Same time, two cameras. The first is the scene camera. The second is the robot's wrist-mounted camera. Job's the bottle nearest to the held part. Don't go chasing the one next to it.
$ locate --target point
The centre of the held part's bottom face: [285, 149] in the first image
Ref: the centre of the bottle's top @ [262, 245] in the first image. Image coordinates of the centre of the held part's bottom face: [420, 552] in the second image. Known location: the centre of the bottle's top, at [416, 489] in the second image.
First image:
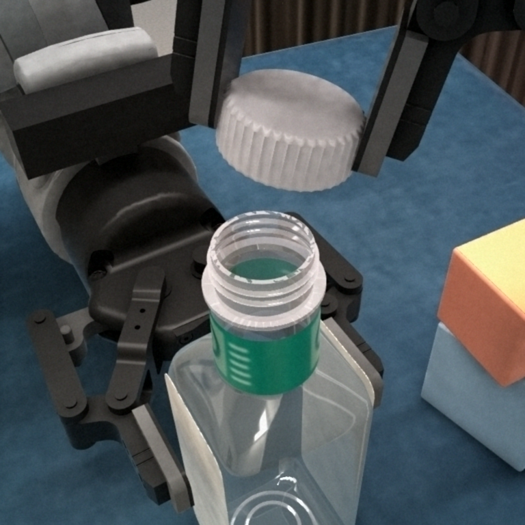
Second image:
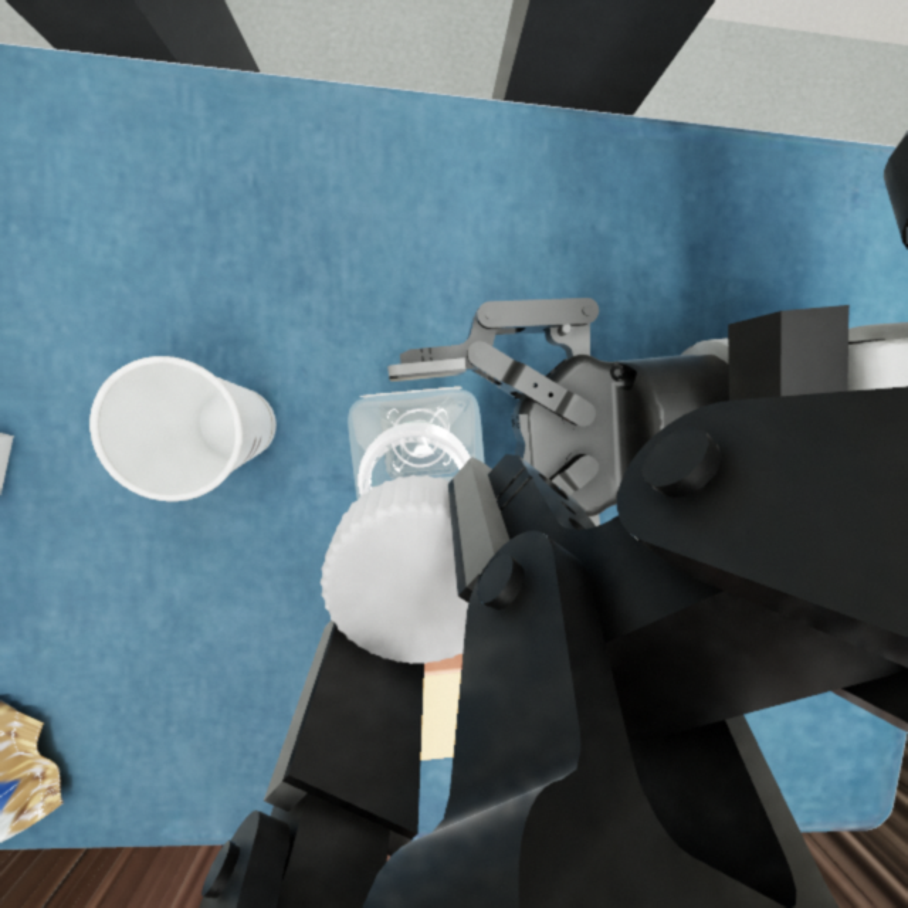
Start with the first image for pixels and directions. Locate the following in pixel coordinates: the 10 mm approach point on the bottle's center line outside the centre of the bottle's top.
[261, 219]
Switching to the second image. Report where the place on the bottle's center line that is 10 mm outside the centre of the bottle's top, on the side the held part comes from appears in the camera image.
[415, 496]
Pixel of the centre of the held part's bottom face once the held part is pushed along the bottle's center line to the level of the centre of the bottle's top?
[421, 516]
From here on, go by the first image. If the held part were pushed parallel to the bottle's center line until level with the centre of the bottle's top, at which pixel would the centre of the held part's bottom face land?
[285, 234]
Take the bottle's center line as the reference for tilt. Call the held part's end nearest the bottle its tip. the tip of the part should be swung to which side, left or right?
right
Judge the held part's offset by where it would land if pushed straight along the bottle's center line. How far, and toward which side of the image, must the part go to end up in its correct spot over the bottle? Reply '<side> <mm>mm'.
left 6.7mm
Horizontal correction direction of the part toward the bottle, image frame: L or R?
L
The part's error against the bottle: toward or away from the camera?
Away
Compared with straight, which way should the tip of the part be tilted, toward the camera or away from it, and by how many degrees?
Away from the camera, 4°
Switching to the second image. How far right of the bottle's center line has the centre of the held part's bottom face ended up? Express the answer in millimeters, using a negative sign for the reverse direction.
1.3
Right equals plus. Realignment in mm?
-1.3 mm
